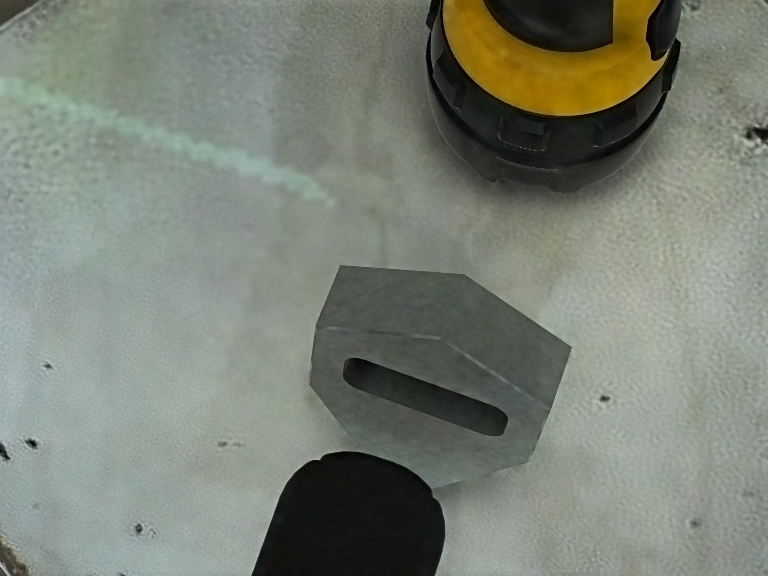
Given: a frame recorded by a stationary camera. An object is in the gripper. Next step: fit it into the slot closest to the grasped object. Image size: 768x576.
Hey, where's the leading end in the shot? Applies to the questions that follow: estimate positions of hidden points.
(380, 464)
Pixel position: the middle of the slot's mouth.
(424, 397)
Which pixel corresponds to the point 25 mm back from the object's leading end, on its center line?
(348, 560)
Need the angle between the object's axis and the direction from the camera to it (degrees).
65 degrees
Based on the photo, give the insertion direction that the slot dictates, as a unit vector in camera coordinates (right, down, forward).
[0.33, -0.83, 0.44]
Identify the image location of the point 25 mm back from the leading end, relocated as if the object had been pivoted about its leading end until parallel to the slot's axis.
(344, 561)
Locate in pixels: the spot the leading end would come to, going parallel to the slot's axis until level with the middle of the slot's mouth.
(406, 397)
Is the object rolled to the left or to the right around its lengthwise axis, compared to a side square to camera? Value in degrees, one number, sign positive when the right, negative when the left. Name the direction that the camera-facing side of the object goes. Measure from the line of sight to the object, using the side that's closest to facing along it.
-2
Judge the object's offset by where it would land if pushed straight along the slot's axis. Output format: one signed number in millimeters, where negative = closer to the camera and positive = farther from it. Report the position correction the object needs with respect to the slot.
-4
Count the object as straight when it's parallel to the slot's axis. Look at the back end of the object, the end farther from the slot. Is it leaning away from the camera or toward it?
Toward it
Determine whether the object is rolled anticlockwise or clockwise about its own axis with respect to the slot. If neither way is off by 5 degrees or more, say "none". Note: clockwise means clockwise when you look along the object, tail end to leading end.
none
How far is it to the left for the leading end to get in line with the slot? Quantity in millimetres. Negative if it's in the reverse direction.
-4
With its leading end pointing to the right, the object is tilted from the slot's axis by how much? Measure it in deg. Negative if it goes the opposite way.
-2
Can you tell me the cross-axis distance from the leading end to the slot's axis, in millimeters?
5 mm
